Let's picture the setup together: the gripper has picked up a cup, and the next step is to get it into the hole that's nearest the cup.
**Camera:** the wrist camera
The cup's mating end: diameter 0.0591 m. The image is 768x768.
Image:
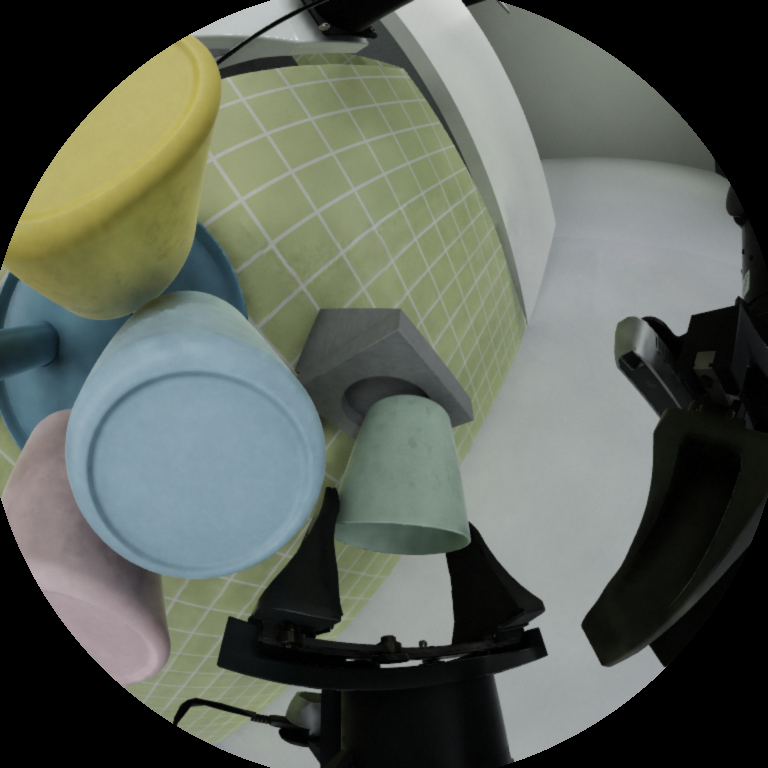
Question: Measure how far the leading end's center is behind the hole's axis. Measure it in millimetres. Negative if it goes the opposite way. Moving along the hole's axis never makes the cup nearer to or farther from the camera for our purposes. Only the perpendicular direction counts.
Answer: 5.5
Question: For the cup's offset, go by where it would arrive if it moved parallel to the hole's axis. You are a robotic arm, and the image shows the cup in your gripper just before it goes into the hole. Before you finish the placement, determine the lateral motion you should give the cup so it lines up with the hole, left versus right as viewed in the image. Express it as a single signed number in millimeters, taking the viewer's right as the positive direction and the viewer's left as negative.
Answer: -14.9 mm
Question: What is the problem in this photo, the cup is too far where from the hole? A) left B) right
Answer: B
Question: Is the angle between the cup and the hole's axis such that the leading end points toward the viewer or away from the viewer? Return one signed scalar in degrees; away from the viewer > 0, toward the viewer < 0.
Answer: 1
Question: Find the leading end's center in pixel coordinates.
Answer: x=407, y=420
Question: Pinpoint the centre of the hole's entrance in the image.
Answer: x=386, y=409
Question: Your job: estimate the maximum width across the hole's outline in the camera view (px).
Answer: 91 px
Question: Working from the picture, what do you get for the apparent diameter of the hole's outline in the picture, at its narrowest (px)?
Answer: 58 px
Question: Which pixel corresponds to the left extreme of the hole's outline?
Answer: x=341, y=404
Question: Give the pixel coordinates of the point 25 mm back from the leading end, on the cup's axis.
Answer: x=405, y=451
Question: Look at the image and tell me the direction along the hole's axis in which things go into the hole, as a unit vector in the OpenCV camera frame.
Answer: [0.10, -0.72, 0.69]
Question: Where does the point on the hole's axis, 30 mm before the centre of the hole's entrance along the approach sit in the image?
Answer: x=381, y=447
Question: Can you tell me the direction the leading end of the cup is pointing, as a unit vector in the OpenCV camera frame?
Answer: [0.11, -0.71, 0.70]
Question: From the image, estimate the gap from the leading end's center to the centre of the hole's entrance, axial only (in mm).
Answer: 3.6 mm
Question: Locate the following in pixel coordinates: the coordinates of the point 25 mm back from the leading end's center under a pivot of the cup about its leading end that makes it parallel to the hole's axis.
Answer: x=405, y=452
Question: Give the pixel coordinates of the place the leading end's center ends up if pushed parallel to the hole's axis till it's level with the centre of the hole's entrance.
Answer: x=407, y=415
